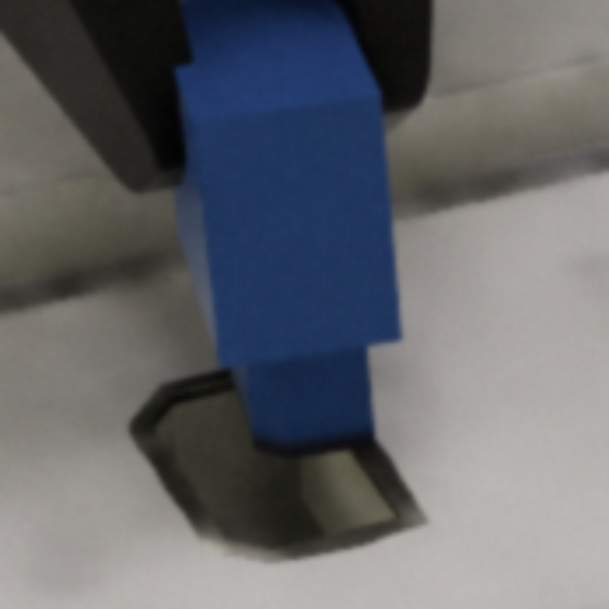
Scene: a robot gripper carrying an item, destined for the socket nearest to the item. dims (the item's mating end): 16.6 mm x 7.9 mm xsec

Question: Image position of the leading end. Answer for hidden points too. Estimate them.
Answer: (298, 399)
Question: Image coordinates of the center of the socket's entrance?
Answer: (267, 459)
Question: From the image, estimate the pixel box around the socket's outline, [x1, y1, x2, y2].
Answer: [152, 367, 397, 547]
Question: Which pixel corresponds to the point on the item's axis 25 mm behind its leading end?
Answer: (263, 61)
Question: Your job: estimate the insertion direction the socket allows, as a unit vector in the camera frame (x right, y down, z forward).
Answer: [0.03, 0.82, 0.57]
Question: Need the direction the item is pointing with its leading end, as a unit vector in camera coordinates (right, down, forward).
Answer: [0.08, 0.88, 0.48]
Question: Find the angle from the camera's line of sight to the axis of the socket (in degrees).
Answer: 55°
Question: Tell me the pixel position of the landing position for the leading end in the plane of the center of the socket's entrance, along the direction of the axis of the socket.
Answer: (299, 419)
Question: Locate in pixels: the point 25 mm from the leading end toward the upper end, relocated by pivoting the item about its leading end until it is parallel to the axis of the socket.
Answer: (281, 79)
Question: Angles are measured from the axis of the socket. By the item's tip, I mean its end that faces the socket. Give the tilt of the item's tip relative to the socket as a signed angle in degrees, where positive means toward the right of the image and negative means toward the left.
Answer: +3°
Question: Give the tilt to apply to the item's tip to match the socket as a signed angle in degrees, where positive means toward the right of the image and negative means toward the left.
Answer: -3°
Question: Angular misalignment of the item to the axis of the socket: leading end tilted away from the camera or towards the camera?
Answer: towards
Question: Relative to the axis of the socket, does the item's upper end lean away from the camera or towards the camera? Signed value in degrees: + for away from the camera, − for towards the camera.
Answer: 6
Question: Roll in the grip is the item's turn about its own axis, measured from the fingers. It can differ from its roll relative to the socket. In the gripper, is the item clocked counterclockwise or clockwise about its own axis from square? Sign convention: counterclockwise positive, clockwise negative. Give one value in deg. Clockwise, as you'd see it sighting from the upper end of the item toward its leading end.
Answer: -12
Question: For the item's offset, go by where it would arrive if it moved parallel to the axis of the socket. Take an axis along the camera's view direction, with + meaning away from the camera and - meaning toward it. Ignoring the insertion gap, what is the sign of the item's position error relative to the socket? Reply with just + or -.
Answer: +
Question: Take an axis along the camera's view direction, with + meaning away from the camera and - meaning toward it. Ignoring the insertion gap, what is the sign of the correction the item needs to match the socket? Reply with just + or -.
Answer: -
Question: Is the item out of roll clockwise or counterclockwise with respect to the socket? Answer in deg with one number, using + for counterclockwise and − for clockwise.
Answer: -11
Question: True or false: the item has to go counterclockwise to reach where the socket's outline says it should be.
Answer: True.
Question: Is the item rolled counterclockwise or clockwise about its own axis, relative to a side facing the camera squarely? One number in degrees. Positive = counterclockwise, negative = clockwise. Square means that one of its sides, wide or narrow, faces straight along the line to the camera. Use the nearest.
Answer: 6
